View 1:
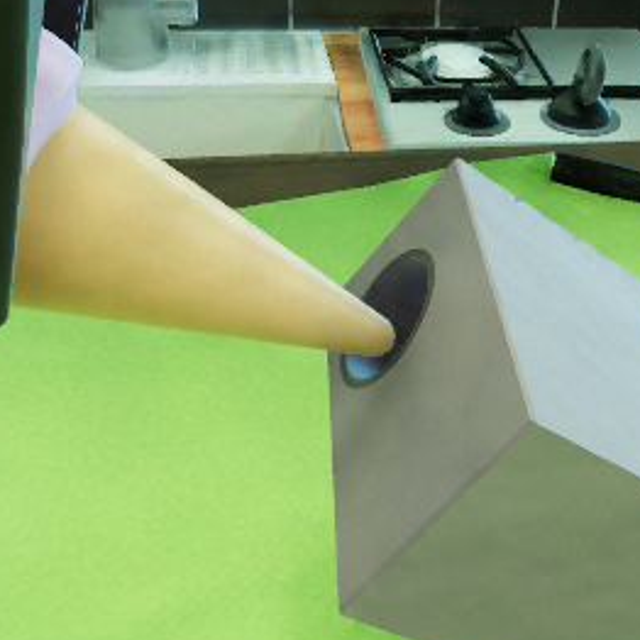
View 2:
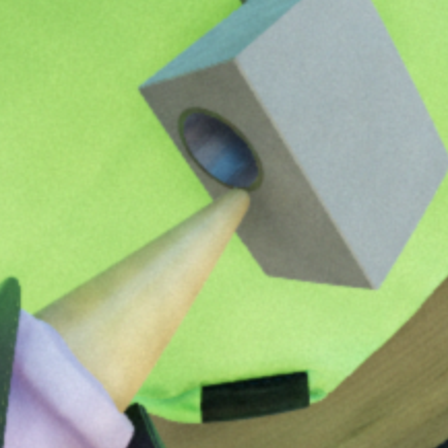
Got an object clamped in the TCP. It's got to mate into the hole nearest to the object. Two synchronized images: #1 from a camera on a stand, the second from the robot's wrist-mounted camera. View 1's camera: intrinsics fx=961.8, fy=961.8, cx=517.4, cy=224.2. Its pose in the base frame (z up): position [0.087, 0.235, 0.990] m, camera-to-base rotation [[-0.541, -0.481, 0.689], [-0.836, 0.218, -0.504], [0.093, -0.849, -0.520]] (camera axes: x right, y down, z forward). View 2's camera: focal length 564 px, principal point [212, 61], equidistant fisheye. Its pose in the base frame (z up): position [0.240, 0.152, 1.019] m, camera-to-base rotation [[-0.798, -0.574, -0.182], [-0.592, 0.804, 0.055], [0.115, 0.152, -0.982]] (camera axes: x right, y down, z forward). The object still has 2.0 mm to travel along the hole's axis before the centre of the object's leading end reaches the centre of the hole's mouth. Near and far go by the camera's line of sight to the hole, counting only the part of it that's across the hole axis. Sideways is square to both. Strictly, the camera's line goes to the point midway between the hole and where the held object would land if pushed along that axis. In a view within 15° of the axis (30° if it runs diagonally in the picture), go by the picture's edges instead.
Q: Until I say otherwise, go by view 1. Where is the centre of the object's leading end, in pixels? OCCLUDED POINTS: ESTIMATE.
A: [391, 342]

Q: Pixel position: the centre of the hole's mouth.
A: [385, 316]

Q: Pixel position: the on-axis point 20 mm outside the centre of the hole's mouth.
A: [283, 261]

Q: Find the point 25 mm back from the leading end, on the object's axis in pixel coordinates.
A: [243, 284]

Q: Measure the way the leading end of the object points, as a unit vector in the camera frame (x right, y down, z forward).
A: [0.79, 0.39, 0.48]

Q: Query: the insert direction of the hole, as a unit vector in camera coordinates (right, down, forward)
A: [0.74, 0.48, 0.48]

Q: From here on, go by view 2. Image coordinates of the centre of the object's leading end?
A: [245, 192]

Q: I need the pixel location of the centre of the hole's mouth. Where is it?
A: [219, 151]

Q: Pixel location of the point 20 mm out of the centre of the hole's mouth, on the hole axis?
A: [163, 205]

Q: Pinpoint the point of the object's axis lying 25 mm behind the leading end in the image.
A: [174, 265]

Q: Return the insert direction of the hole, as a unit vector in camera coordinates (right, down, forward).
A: [0.62, -0.52, 0.59]

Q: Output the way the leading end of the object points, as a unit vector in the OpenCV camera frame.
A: [0.65, -0.57, 0.51]

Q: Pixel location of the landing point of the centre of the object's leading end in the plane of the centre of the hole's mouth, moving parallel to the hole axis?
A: [249, 186]

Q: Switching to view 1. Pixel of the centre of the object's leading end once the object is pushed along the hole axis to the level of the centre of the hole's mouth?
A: [402, 348]

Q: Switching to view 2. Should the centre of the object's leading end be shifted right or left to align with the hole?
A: left

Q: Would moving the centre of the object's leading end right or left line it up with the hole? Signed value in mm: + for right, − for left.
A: -11.3

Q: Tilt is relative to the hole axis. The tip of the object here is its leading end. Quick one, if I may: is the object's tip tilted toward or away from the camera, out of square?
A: Toward

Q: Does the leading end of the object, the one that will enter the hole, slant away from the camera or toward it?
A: toward

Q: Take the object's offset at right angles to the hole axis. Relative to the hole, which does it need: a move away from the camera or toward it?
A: toward

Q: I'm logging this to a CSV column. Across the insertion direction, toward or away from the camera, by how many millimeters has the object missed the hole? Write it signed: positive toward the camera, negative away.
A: -2.2

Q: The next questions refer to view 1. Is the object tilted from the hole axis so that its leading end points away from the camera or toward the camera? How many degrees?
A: 1° toward
